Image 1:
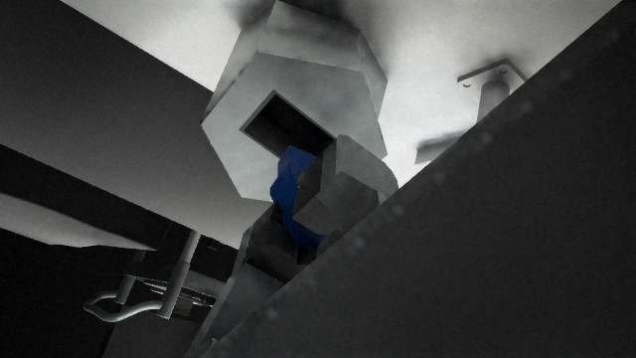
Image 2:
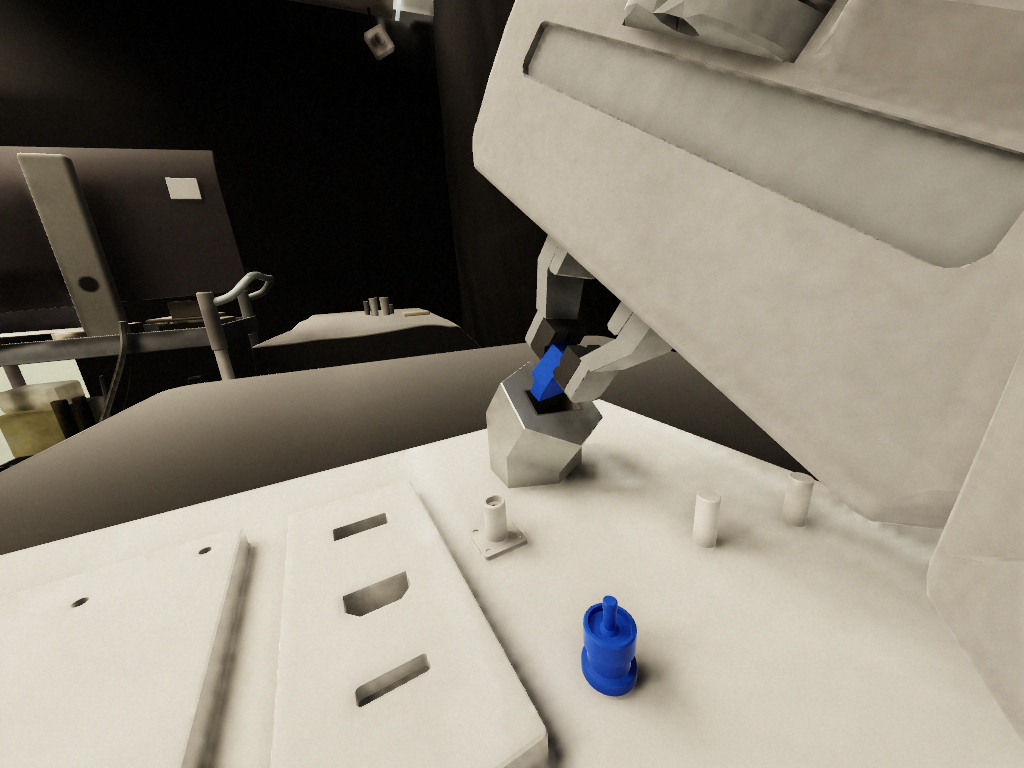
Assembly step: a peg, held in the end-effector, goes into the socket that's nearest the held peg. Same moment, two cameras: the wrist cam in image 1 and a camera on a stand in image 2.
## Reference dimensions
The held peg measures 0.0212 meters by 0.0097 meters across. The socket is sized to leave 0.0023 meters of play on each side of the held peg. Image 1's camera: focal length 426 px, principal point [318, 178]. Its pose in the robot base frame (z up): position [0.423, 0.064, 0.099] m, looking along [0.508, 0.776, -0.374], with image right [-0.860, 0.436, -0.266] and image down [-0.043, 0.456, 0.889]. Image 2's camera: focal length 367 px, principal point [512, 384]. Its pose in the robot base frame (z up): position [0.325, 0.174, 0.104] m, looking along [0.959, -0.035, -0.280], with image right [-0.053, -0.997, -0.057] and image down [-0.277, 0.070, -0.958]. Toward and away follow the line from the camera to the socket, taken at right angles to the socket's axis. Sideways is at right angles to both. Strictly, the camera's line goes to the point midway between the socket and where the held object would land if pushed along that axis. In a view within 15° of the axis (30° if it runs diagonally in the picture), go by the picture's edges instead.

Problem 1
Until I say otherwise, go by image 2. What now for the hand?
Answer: Tilt the peg's rear end 7° to the right and 3° away from the viewer, pivoting on its leading end. Turn it 10° clockwise, as seen from its rear end. Shift the peg 3.7 mm to the right and 5.0 mm away from the viewer. Then slide it straight in.
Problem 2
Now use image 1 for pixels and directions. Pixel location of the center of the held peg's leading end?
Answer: [313, 166]
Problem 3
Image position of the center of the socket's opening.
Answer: [296, 140]
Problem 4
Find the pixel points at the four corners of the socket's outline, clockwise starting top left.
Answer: [275, 93], [347, 149], [314, 180], [243, 130]
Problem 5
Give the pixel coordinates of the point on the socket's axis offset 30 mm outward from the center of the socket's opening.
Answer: [292, 207]
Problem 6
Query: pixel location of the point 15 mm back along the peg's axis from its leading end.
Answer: [317, 206]
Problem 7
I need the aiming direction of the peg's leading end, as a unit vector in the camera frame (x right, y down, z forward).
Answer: [-0.07, -0.66, 0.75]
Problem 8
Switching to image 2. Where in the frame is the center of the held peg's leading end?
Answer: [550, 390]
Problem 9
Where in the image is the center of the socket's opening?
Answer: [553, 399]
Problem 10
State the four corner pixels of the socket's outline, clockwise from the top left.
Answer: [524, 390], [567, 386], [581, 408], [538, 414]
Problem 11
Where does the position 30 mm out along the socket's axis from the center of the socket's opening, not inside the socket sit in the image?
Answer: [583, 354]
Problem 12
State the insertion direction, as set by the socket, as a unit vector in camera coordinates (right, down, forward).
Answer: [-0.35, 0.67, 0.65]
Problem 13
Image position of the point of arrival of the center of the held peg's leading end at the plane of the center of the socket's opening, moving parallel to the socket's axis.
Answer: [543, 401]
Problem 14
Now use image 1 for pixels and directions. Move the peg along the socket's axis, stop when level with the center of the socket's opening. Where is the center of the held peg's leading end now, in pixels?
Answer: [313, 152]
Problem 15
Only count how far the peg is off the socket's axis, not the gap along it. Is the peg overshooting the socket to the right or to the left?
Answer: right
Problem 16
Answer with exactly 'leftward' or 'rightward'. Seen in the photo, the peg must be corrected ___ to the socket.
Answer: leftward
